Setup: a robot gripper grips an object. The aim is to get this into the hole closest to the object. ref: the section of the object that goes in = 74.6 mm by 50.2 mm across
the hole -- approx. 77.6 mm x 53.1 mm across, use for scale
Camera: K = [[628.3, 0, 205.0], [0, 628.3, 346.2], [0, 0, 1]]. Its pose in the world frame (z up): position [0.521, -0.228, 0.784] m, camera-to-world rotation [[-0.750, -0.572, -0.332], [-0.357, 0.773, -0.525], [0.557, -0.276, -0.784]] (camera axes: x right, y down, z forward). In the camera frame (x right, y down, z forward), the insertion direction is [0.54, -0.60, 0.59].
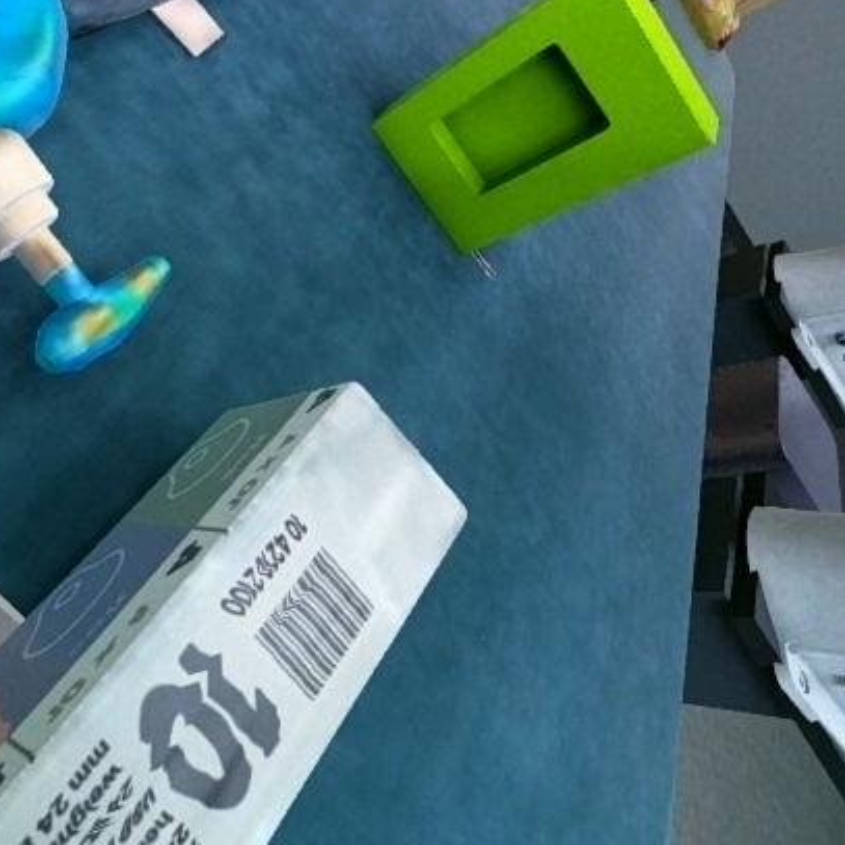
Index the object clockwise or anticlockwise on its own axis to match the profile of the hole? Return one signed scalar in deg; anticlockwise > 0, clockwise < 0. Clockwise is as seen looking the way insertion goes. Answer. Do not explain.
-2
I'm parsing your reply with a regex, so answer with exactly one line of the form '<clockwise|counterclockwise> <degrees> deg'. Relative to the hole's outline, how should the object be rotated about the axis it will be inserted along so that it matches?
clockwise 2 deg
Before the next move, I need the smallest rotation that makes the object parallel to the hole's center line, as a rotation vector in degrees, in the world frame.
[9, -2, 2]
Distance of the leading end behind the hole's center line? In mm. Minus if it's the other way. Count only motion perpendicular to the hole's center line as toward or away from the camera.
0.9
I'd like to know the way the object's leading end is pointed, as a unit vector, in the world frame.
[-0.29, -0.94, 0.16]
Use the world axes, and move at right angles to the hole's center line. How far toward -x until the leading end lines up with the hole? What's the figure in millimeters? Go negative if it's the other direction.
-6.3
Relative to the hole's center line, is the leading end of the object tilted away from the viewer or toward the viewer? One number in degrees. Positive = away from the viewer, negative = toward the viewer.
-7
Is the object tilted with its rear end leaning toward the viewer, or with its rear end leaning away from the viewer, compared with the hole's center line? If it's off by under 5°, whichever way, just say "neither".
Away
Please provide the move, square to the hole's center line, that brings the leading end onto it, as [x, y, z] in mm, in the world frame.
[6.3, -1.7, -2.8]
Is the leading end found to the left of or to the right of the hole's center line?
Right
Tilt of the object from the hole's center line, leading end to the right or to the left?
Right
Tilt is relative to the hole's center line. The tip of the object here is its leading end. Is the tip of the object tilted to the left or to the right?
The tip is tilted to the right.
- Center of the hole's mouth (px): [513, 126]
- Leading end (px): [334, 452]
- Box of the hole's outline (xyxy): [426, 39, 613, 197]
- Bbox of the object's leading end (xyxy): [230, 374, 473, 512]
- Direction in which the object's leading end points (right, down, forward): [0.64, -0.61, 0.46]
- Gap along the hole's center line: 249.7 mm
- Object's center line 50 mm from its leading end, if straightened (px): [255, 585]
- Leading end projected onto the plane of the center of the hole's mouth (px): [524, 133]
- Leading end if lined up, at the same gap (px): [315, 439]
